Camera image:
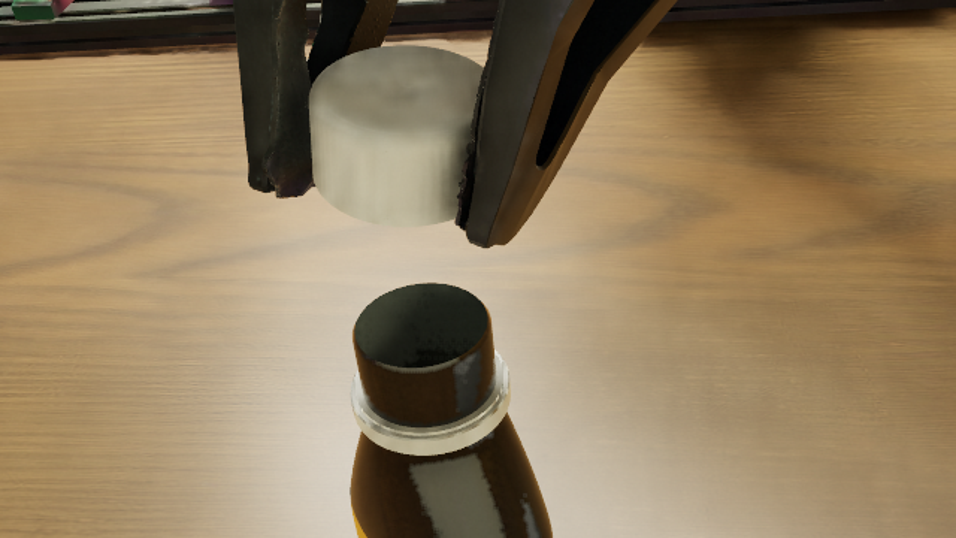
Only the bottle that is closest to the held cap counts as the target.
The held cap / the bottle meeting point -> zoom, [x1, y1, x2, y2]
[130, 0, 620, 490]
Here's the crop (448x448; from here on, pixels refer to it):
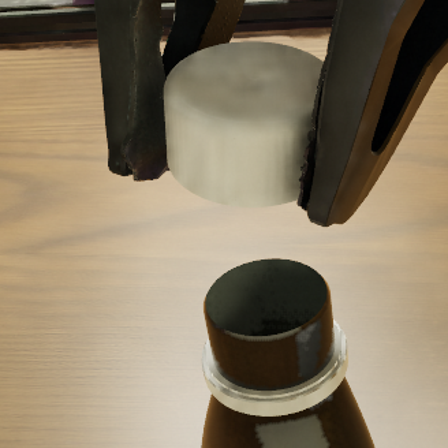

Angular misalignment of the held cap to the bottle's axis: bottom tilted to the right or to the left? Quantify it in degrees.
6° left

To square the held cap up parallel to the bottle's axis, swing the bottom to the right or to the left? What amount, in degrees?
6° right

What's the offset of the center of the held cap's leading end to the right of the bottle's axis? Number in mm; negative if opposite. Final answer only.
1.3

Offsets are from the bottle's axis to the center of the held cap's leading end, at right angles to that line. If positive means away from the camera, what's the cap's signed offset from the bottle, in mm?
+1.8 mm

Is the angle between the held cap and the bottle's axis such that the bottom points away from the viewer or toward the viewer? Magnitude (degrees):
4° away

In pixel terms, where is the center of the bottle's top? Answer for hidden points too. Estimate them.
[266, 295]

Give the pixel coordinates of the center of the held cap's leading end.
[253, 156]

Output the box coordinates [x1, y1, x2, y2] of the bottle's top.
[201, 256, 330, 338]

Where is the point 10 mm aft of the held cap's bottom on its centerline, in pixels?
[252, 108]

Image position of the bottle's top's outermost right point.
[330, 286]

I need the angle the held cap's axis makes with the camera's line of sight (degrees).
55

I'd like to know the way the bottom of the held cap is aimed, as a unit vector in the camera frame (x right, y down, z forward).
[-0.03, 0.77, 0.64]

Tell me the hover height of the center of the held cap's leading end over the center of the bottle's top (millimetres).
30.4

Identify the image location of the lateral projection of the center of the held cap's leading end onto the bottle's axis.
[246, 162]

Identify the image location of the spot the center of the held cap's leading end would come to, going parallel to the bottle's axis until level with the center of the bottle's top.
[271, 288]
